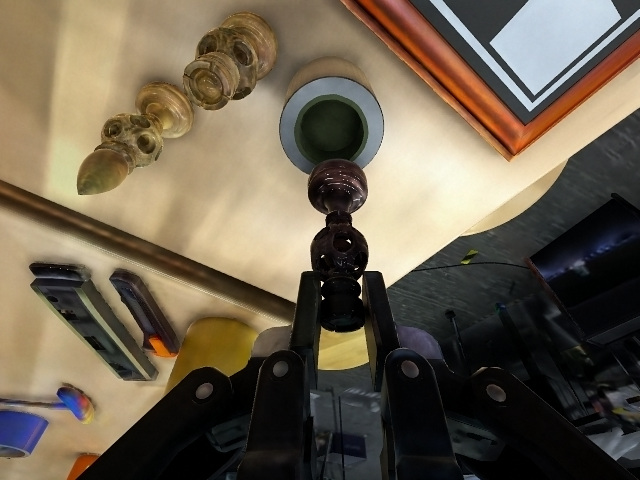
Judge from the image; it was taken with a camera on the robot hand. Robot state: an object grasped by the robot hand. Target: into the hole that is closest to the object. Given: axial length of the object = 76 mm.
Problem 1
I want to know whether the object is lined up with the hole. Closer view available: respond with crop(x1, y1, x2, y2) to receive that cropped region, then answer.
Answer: crop(150, 70, 530, 450)
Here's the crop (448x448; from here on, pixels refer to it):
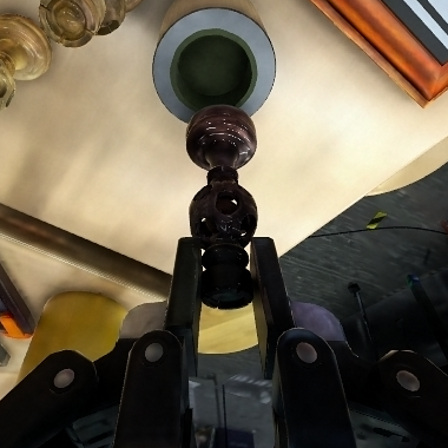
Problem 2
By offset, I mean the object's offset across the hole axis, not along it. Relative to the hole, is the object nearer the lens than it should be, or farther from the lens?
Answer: Farther
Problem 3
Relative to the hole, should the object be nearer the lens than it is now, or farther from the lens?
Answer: Nearer
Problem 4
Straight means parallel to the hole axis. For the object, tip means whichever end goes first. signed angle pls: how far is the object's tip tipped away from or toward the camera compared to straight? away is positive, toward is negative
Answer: -8.4°
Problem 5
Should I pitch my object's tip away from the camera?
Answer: Yes.
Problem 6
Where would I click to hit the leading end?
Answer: (220, 132)
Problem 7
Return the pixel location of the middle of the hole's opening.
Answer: (214, 75)
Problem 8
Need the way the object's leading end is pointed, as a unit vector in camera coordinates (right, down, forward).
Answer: [0.01, -0.78, 0.63]
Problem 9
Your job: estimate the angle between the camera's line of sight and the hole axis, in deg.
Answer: 22.7°
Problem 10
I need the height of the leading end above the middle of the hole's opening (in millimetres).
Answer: 11.1 mm
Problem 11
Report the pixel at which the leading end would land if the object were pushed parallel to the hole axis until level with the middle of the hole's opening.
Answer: (219, 119)
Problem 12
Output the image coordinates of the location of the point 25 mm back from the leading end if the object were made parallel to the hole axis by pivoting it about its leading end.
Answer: (223, 167)
